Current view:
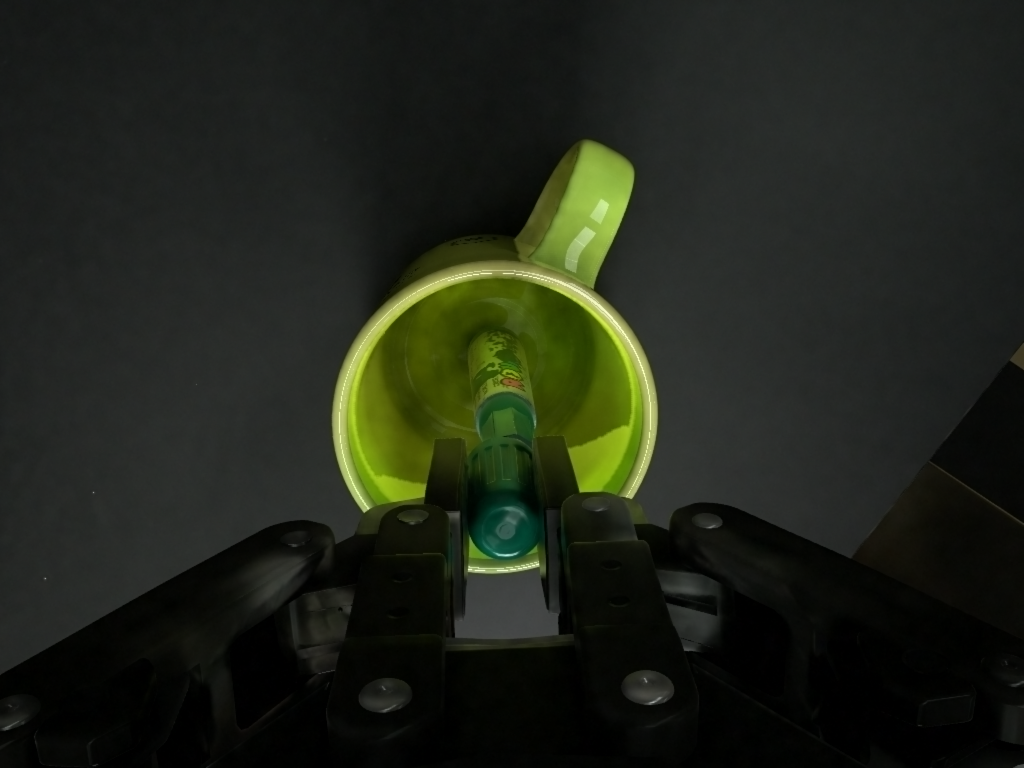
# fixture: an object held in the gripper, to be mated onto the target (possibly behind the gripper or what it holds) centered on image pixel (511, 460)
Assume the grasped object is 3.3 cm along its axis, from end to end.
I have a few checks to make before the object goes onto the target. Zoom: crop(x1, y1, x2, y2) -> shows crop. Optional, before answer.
crop(410, 410, 560, 560)
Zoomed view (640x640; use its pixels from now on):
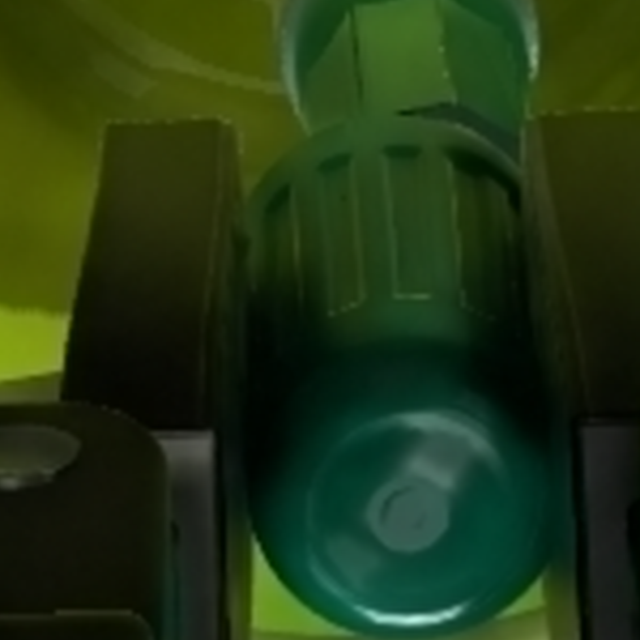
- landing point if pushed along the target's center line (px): (390, 247)
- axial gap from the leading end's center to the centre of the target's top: 2.6 mm
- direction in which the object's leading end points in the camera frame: [-0.04, -0.24, 0.97]
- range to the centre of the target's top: 20.5 cm
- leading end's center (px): (392, 263)
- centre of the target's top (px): (433, 214)

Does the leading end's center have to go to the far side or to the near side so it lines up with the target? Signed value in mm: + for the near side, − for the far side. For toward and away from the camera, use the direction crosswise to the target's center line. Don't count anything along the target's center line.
1.5

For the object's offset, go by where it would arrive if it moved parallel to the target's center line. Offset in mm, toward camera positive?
-1.5 mm
